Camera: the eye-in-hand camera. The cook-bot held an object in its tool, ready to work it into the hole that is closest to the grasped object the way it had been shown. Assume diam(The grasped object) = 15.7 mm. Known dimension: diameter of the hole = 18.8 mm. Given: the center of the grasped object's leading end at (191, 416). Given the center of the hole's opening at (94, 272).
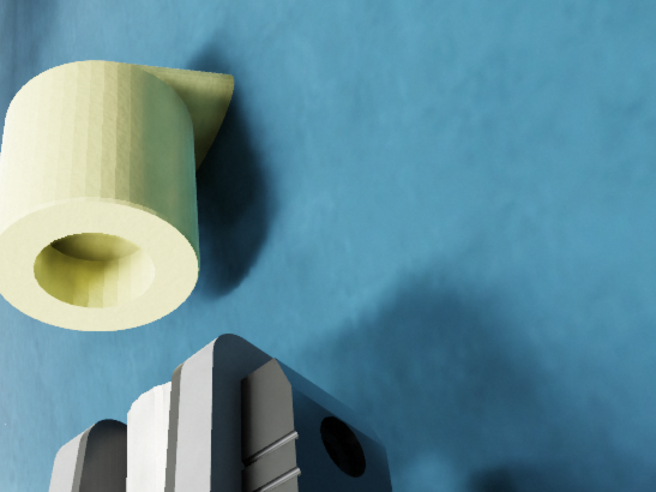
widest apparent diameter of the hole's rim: 122 px
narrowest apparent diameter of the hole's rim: 75 px
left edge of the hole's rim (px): (33, 272)
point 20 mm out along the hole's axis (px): (90, 382)
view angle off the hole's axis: 51.8°
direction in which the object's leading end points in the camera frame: [-0.03, -0.73, 0.68]
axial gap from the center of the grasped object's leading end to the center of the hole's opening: 0.0333 m
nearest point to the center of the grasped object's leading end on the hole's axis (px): (86, 468)
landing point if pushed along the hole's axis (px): (184, 212)
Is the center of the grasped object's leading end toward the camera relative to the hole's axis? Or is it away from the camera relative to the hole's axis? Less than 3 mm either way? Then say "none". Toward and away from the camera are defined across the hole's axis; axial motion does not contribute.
toward
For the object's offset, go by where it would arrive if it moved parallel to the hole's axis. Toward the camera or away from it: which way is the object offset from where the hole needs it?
Toward
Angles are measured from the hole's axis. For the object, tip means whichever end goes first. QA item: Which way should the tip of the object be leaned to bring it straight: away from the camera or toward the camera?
The tip should be leaned 5.6° toward the camera.
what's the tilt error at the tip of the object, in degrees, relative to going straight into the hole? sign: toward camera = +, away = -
-5.6°
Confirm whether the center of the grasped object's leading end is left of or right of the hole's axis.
right
